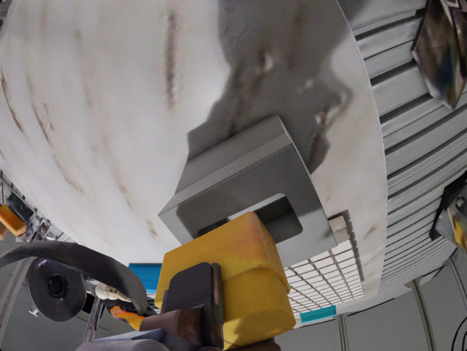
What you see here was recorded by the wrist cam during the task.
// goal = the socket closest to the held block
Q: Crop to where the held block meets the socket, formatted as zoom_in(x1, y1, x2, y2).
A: zoom_in(100, 110, 320, 330)
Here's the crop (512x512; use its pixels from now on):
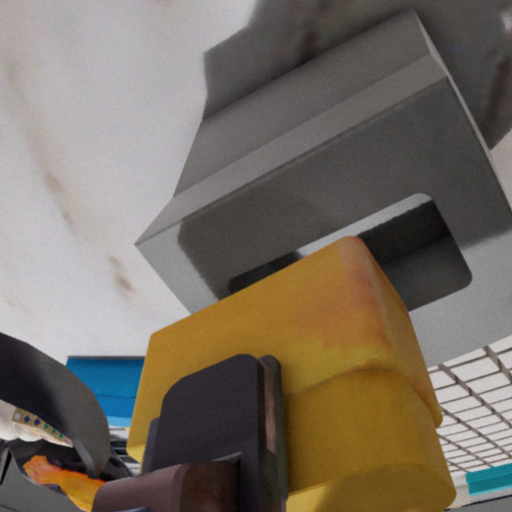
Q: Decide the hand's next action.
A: Swing the held block's rear end 12 degrees left, pivoting on its leading end. Shift the held block 16.8 mm right and 5.0 mm closer to the camera. Then guide it straight in.
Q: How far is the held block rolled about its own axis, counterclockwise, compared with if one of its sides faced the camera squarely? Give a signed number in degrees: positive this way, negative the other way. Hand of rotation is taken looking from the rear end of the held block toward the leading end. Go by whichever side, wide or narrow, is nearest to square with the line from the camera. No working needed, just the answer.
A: 32
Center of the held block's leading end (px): (275,329)
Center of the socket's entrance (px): (346,285)
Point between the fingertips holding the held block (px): (278,426)
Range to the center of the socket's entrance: 13.5 cm
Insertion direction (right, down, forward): [0.13, -0.36, 0.92]
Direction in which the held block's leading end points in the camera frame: [-0.08, -0.38, 0.92]
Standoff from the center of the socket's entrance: 18.0 mm
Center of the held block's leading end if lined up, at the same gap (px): (342,328)
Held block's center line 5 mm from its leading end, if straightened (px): (272,342)
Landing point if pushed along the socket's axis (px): (287,288)
